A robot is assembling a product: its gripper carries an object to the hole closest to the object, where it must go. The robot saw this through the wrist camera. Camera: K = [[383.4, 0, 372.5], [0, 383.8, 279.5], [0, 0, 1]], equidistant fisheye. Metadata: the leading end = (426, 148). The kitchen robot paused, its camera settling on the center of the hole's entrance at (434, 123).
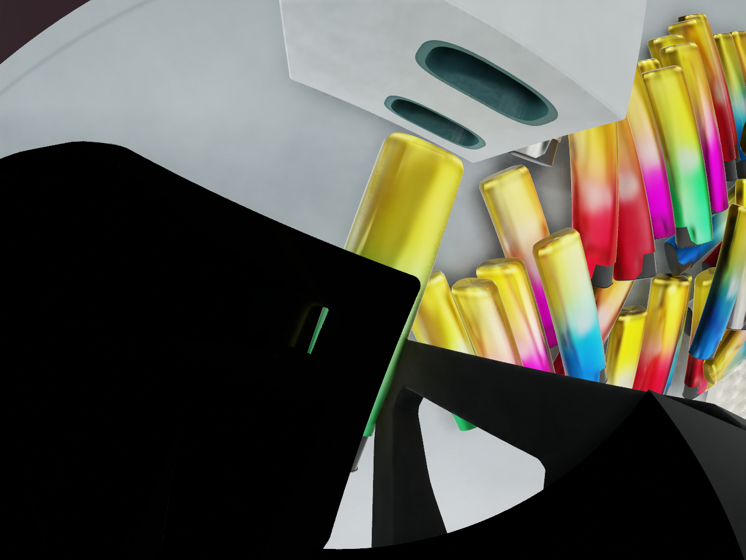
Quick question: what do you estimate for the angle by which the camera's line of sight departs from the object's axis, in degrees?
67 degrees

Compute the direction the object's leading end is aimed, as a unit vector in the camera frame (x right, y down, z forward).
[0.33, -0.94, 0.04]

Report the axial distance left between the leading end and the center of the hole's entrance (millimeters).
8 mm

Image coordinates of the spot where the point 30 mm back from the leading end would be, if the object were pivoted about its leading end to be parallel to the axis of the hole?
(378, 259)

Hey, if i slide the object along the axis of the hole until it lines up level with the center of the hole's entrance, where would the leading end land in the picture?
(438, 120)

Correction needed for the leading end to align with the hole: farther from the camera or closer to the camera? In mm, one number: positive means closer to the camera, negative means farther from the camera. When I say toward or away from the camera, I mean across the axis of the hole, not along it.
-3

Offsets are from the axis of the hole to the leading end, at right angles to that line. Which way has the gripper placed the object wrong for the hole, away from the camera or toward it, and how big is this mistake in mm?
Toward the camera, 3 mm.

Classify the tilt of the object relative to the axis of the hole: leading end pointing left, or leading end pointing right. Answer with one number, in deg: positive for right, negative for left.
-4

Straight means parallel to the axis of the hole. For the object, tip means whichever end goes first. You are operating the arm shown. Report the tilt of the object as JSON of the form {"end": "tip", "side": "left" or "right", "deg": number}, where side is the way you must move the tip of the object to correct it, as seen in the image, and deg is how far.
{"end": "tip", "side": "right", "deg": 4}

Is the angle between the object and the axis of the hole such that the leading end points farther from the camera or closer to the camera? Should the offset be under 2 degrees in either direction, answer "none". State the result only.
Farther

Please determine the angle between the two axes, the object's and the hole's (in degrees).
8 degrees
